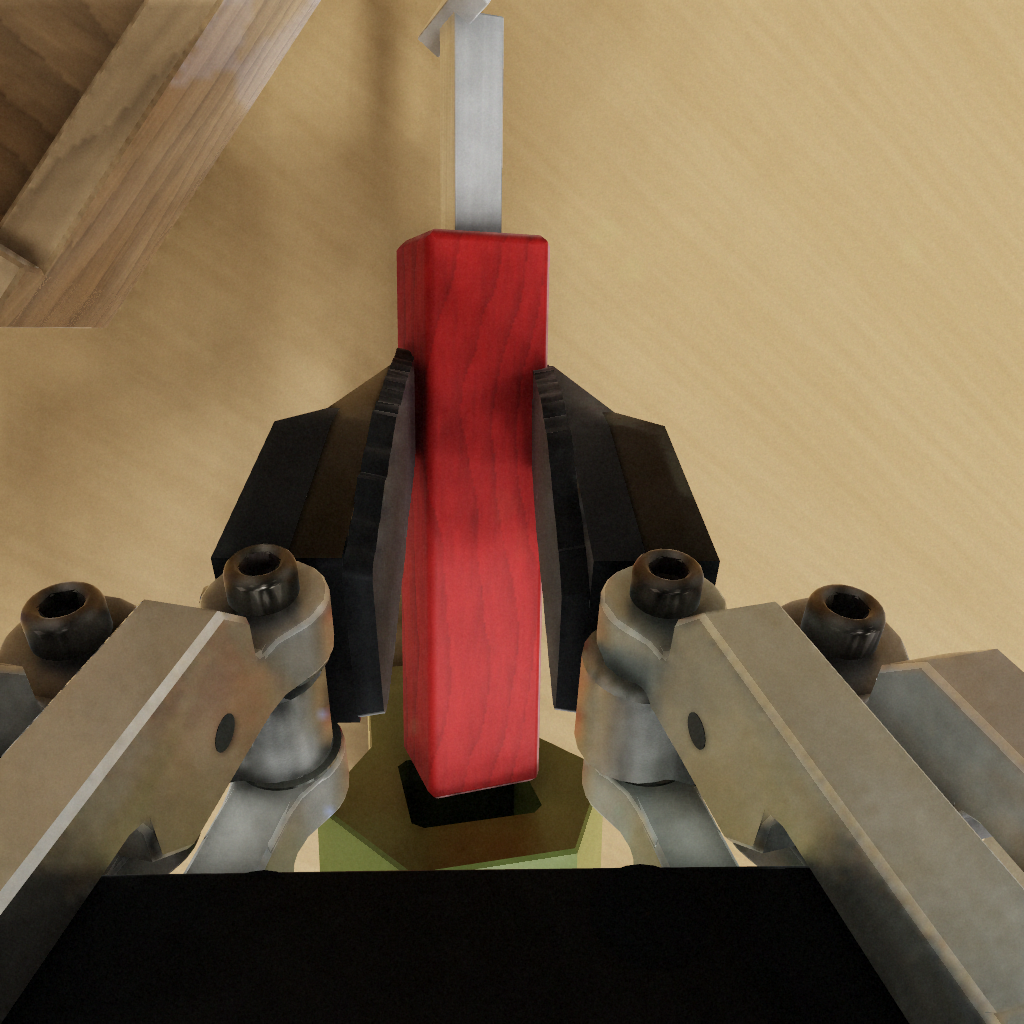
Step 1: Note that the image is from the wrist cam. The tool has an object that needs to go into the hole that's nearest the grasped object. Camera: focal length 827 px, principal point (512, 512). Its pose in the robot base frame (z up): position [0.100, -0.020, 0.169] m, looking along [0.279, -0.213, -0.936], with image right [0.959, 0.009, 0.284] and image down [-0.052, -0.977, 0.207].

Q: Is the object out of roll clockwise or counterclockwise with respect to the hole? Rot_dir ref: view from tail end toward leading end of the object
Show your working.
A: Across its leading end, its midline runs from (415, 775) to (520, 756)
Matched to the hole, that would run from (414, 772) to (522, 759)
So it's rolled about 7° counterclockwise
=> counterclockwise
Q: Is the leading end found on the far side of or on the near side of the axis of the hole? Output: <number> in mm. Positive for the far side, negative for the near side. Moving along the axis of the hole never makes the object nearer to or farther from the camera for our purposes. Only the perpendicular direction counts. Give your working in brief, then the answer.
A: Leading end at (469, 766), hole at (466, 785)
Gap along the axis ≈ 2.2 mm
Pushed straight in, it lands at (469, 778)
Its miss has a component of 6.6 px to the far side
Scale that way ≈ 3.29 px/mm
Offset = 6.6 / 3.29 = 2.0 mm
=> 2.0
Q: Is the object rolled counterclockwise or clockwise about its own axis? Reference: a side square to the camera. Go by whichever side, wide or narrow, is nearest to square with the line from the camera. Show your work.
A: Across its leading end, its midline runs from (415, 775) to (520, 756)
Square to the camera, that would run from (413, 766) to (524, 765)
So it's rolled about 18° counterclockwise
=> counterclockwise
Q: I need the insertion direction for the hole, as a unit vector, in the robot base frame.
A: [0.00, -1.00, 0.00]
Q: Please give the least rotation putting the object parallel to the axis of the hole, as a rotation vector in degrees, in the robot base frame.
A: [0, 0, 0]
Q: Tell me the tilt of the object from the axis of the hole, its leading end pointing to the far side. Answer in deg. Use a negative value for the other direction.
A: 0
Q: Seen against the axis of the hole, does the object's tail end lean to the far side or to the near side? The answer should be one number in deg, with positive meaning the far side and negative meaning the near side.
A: 0
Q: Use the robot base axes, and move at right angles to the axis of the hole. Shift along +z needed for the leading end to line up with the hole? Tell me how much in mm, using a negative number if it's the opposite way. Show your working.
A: Move right ≈ -0.4 mm, along [0.97, 0.00, 0.23]
Move to the far side ≈ -2.0 mm, along [0.23, 0.00, -0.97]
z: -0.4 × 0.23 + -2.0 × -0.97 = 1.8 mm
=> 1.8
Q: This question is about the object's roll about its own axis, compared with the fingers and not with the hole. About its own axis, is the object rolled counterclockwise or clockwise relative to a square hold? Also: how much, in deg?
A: 19° counterclockwise
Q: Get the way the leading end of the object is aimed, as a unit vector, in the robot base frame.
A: [-0.01, -1.00, 0.01]
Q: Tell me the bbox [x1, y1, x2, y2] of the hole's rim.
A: [396, 747, 545, 829]
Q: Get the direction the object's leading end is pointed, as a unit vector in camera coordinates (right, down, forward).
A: [-0.01, 0.98, 0.21]
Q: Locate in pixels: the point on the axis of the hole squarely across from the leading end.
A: (466, 772)
